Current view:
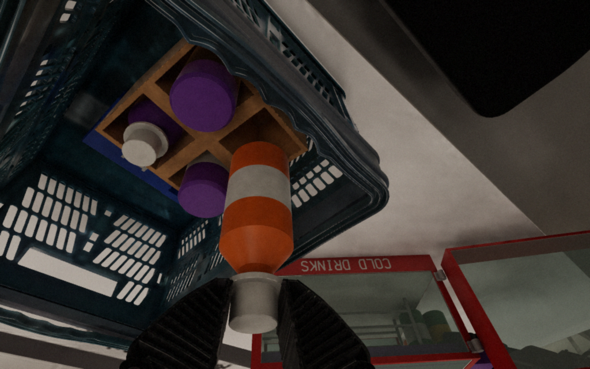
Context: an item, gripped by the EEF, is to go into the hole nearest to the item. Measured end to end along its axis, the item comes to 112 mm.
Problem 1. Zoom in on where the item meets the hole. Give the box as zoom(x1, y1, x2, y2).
zoom(0, 9, 360, 369)
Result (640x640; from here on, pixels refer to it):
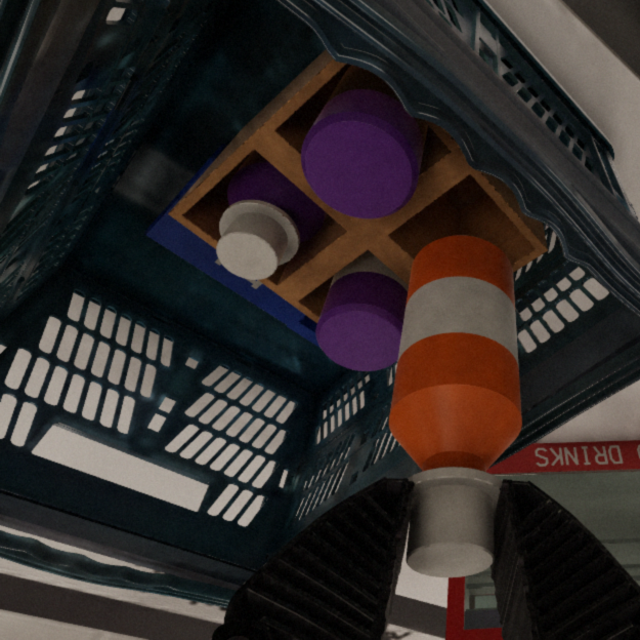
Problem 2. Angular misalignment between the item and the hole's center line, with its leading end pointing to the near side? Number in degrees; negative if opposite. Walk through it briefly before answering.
Leading end at [462, 271]
50 mm back along its center line: [458, 369]
If it were straight, that would be at [458, 359]
The difference has a component of 10.1 px to the far side
At about 2.17 px/mm, that's 10.1 / 2.17 = 4.7 mm
Its back end leans asin(4.7 / 50) = 5° that way, so its leading end points to the near side
=> 5
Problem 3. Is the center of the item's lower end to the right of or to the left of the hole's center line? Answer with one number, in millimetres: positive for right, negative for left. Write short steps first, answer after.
Leading end at [462, 271], hole at [463, 242]
Gap along the axis ≈ 27.4 mm
Pushed straight in, it lands at [464, 235]
Its miss has a component of 0.7 px right
Scale that way ≈ 2.29 px/mm
Offset = 0.7 / 2.29 = 0.3 mm
=> 0.3
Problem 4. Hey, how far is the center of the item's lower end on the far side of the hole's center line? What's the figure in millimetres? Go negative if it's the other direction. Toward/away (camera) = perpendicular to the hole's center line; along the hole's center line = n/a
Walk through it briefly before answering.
Leading end at [462, 271], hole at [463, 242]
Gap along the axis ≈ 27.4 mm
Pushed straight in, it lands at [464, 235]
Its miss has a component of 6.7 px to the near side
Scale that way ≈ 1.96 px/mm
Offset = 6.7 / 1.96 = 3.4 mm
=> -3.4
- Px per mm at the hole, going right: 2.3
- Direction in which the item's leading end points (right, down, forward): [-0.05, -0.70, 0.71]
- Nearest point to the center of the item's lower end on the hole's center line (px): [461, 278]
